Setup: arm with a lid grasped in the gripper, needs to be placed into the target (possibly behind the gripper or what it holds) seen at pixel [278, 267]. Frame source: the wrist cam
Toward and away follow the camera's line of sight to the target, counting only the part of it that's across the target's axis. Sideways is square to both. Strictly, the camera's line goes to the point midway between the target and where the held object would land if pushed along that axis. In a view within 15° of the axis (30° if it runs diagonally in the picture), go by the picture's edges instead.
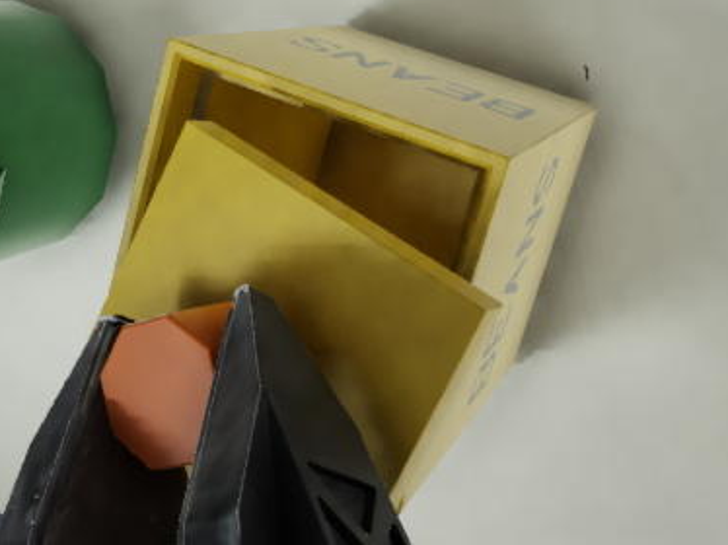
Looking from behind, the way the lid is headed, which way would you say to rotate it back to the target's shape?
Counterclockwise.

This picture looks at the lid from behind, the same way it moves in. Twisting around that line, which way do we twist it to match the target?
Counterclockwise.

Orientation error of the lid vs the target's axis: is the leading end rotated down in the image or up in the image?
Down

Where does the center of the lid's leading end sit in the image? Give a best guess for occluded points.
(276, 357)

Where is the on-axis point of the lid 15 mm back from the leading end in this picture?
(213, 376)

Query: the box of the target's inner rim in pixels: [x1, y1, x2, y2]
[106, 54, 489, 497]

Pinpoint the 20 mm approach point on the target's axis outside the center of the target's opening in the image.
(207, 305)

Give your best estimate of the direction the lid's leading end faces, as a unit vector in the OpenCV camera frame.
[0.53, 0.08, 0.85]

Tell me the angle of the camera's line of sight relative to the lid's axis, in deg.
31 degrees

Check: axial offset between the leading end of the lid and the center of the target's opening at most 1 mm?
No

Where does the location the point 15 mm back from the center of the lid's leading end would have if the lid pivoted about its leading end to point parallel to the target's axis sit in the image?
(221, 397)

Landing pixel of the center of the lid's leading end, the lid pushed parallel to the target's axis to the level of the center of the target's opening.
(308, 335)
